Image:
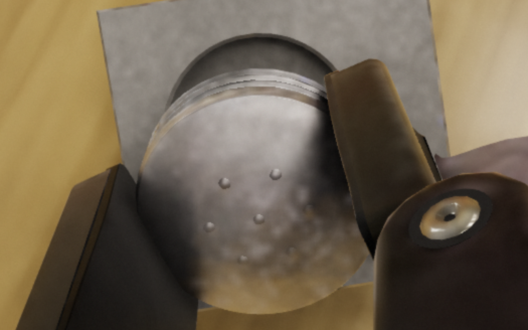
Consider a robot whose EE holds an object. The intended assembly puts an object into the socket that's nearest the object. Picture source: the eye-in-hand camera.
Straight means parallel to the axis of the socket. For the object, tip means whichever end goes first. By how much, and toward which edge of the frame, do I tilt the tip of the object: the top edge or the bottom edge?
20° toward the bottom edge

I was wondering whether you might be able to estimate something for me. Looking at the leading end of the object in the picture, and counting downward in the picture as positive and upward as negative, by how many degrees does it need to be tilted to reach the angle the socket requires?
+20°

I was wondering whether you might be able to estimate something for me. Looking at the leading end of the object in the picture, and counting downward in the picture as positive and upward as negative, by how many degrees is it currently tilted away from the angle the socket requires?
-20°

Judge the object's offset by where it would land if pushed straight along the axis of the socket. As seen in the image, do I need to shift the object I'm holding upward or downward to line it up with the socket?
upward

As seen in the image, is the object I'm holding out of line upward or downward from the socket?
downward
